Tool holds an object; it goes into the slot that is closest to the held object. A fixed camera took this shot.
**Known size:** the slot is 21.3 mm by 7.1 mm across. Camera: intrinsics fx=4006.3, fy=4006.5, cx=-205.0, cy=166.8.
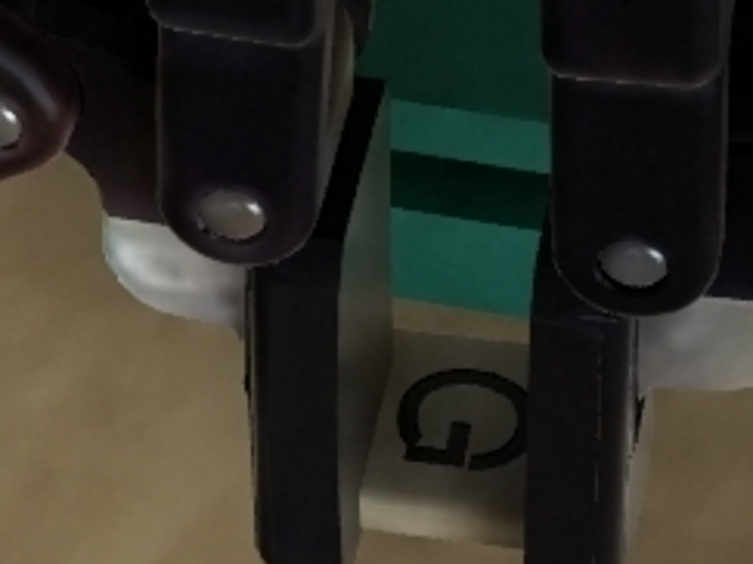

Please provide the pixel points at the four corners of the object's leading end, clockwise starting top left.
(372, 318), (596, 345), (595, 380), (373, 353)
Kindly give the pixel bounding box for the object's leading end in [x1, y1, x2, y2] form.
[372, 318, 596, 380]
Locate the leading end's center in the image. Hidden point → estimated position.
(483, 349)
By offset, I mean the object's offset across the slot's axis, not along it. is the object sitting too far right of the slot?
yes
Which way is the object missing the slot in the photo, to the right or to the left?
It's missing it to the right.
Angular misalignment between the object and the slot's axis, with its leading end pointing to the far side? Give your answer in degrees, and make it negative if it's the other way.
-6
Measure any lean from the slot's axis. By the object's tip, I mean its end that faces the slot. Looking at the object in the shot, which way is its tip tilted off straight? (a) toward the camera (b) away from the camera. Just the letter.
a
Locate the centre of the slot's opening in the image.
(488, 194)
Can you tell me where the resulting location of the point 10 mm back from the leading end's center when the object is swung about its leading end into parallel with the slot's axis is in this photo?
(465, 433)
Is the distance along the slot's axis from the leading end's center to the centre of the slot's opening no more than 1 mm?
no
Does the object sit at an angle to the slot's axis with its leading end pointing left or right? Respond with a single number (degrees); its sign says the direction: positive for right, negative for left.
-1
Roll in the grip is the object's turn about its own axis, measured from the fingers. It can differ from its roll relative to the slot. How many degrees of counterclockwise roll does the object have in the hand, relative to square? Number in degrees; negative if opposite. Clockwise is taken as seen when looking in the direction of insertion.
0
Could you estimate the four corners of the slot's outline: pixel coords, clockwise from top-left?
(374, 146), (611, 184), (603, 241), (369, 203)
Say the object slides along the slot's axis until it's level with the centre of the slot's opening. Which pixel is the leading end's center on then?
(526, 145)
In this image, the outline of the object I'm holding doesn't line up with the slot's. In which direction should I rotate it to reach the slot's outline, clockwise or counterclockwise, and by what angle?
Clockwise, 4°.
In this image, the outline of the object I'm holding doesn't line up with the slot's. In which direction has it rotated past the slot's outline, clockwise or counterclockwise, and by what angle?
Counterclockwise, 4°.
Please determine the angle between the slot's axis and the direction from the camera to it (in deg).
43
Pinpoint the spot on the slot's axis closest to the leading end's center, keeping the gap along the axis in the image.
(444, 397)
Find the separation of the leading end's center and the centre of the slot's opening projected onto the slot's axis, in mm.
26.3
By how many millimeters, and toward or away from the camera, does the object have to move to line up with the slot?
6.7 mm away from the camera.
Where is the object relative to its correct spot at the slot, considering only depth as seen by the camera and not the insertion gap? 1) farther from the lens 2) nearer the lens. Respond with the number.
2
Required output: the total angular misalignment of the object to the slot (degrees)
6
